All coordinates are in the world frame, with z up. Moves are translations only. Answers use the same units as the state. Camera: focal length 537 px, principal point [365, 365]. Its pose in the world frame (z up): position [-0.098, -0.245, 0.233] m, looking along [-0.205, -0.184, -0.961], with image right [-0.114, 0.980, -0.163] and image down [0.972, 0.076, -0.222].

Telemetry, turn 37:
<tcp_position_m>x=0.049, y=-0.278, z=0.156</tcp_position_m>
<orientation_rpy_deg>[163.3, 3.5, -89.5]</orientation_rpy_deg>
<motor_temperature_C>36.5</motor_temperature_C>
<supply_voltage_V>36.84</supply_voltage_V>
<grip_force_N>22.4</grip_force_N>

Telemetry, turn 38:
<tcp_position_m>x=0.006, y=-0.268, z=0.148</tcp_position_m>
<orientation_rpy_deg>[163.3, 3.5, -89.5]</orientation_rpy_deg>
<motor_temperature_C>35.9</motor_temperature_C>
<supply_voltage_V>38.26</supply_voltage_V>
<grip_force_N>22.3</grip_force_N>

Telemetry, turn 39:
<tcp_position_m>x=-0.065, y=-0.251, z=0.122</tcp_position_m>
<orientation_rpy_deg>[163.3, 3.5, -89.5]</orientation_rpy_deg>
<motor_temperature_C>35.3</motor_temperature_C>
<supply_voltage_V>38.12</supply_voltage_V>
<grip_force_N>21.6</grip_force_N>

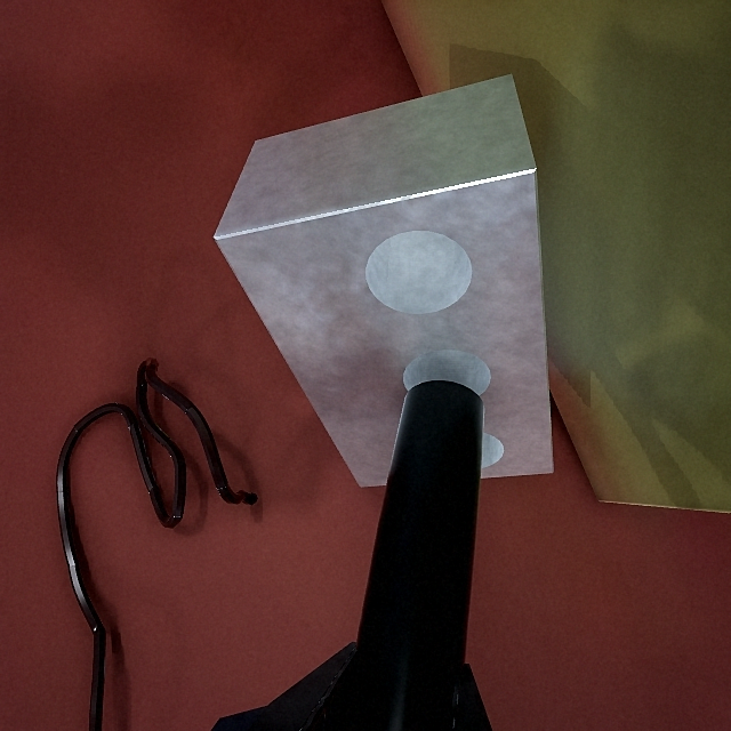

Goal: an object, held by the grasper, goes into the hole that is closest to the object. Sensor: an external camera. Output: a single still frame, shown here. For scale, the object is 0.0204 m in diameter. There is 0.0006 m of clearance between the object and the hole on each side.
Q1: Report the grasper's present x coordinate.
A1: -0.065
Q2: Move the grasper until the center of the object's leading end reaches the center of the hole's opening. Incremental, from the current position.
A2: x=-0.006, y=0.000, z=0.000
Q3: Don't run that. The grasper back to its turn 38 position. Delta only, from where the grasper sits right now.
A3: x=0.071, y=-0.017, z=0.026
